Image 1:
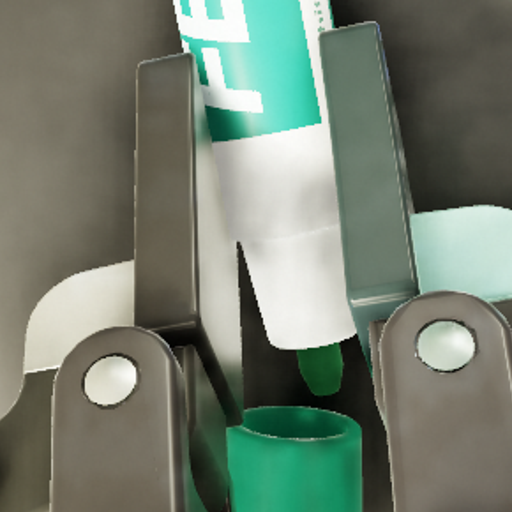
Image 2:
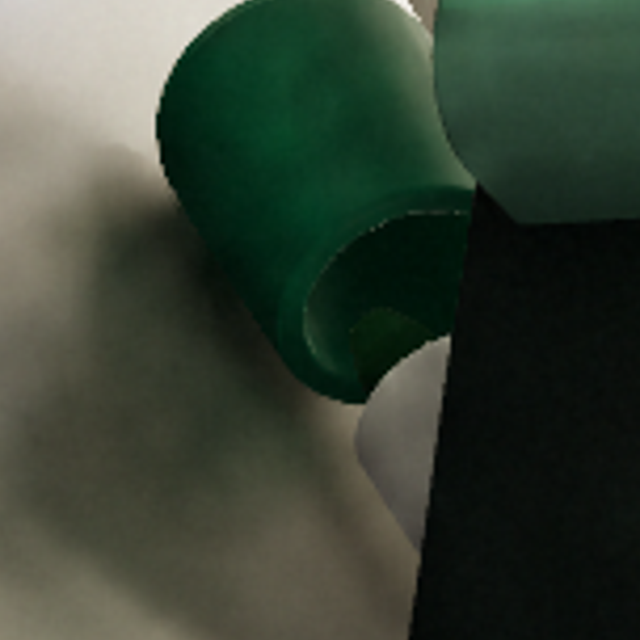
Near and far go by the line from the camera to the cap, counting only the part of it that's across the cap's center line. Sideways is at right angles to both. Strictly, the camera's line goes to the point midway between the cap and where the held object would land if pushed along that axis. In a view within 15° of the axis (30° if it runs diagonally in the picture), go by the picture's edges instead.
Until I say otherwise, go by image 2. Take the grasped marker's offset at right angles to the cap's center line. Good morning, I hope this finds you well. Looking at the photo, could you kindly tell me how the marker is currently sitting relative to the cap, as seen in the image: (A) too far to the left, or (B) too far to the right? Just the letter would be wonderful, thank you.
A
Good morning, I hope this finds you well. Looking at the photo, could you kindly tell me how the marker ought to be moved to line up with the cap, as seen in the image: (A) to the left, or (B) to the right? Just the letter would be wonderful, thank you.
B
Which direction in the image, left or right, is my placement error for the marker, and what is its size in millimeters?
Left, 2.9 mm
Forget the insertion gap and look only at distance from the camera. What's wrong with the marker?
Too close to the camera.
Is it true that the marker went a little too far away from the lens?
No
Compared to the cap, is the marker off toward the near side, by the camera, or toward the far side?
Toward the near side, 2.9 mm.
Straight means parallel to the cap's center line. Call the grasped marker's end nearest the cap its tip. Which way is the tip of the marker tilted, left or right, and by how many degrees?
Left, 6 degrees
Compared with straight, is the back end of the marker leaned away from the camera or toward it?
Away from the camera
